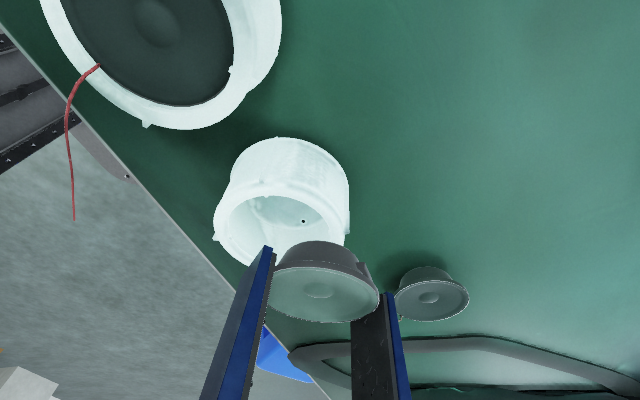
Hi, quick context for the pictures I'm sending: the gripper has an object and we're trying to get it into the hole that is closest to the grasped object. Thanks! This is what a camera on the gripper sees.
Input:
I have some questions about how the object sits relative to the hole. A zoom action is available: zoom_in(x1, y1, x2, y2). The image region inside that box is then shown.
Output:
zoom_in(130, 40, 490, 400)
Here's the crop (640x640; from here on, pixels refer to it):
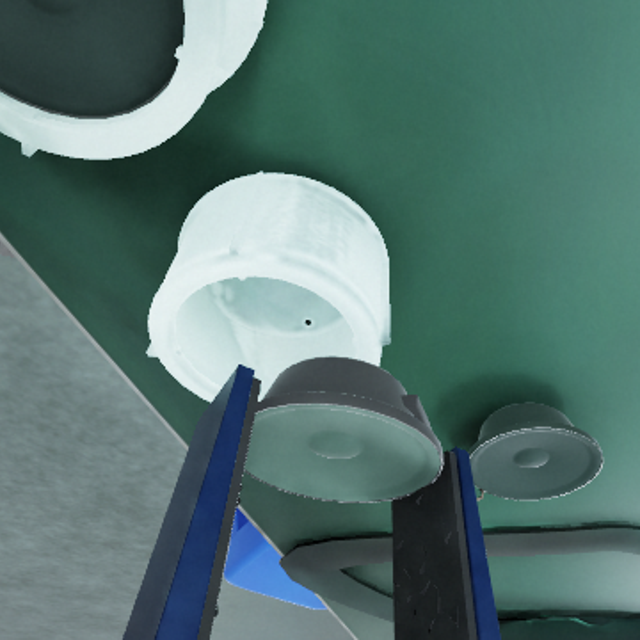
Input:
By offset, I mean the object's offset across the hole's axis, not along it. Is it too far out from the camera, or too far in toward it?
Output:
Too far out from the camera, 2.2 mm.
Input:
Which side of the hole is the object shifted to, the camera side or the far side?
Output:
The far side, 2.2 mm.
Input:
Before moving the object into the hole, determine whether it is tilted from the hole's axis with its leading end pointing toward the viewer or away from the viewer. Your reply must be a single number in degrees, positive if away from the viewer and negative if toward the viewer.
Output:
-7
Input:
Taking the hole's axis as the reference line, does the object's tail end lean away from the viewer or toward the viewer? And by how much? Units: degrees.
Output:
away, 7°
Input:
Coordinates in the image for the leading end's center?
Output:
(340, 389)
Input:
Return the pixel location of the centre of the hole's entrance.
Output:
(264, 349)
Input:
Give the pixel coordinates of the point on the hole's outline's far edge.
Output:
(259, 406)
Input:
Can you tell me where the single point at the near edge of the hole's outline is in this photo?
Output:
(270, 278)
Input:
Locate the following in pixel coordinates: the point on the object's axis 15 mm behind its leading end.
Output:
(334, 442)
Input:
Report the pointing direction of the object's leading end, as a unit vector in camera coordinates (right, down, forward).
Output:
[0.10, -0.72, 0.68]
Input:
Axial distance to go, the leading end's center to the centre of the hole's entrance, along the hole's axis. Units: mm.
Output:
7.8 mm
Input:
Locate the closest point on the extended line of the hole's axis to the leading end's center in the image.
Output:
(259, 371)
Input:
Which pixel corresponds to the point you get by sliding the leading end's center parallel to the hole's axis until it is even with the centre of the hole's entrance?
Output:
(342, 366)
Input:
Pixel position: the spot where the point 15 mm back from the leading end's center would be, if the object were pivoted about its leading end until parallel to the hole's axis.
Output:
(336, 438)
